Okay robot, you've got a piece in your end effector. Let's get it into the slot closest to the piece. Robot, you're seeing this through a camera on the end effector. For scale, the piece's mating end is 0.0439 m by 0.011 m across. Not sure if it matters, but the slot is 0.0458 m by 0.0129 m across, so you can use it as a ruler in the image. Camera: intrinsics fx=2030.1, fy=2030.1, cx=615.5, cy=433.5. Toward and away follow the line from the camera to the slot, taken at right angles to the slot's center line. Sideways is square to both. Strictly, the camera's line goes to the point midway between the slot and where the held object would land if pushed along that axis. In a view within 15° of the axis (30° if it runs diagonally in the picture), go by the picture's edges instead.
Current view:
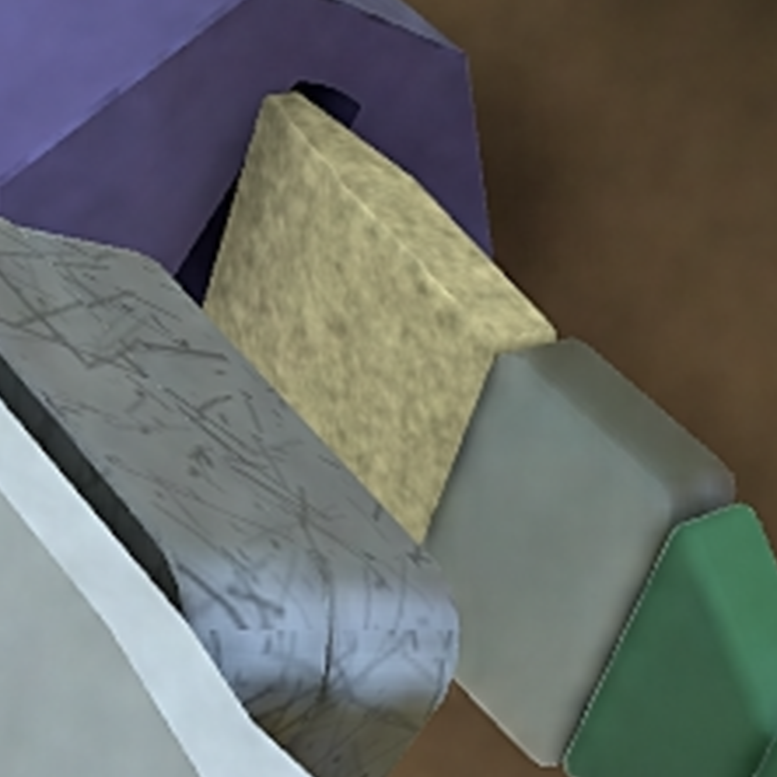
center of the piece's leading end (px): (235, 246)
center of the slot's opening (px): (234, 245)
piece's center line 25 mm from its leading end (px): (361, 365)
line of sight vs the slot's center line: 52°
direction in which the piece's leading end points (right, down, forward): [-0.67, -0.59, 0.45]
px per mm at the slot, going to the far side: 5.2
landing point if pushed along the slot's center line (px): (232, 243)
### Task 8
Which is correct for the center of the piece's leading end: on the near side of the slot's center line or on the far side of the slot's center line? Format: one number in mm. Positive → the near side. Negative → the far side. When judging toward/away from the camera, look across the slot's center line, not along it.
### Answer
0.6
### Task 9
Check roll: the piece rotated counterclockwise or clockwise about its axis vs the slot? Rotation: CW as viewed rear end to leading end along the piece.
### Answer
counterclockwise
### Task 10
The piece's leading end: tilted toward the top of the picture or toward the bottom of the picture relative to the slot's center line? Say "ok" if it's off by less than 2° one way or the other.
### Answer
ok
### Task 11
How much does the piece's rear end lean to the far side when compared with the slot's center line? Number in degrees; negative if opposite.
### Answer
0
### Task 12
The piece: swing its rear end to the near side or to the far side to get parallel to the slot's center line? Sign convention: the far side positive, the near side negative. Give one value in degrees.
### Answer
0
